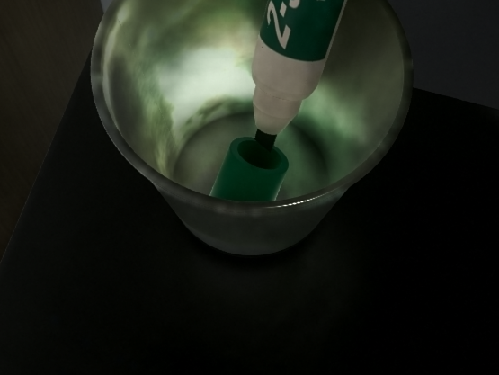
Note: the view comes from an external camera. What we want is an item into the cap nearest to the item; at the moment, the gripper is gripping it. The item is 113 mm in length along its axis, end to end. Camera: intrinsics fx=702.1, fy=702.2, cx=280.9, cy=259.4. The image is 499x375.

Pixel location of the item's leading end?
(264, 147)

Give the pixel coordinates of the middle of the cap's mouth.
(259, 154)

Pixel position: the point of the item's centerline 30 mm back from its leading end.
(296, 45)

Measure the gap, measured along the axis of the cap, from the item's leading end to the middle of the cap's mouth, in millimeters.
1.5 mm

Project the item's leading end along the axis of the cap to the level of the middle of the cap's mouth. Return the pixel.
(263, 152)

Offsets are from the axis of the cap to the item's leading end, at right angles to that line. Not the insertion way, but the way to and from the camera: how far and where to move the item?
1.9 mm closer to the camera

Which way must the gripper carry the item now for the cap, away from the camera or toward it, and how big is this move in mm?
Toward the camera, 1.9 mm.

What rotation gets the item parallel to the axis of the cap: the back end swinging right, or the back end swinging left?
Right

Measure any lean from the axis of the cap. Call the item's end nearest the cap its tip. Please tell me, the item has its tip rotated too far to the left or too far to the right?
Too far to the right.

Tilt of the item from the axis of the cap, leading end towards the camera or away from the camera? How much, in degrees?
Away, 5.1 degrees

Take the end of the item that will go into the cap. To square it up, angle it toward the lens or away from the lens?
Toward the lens
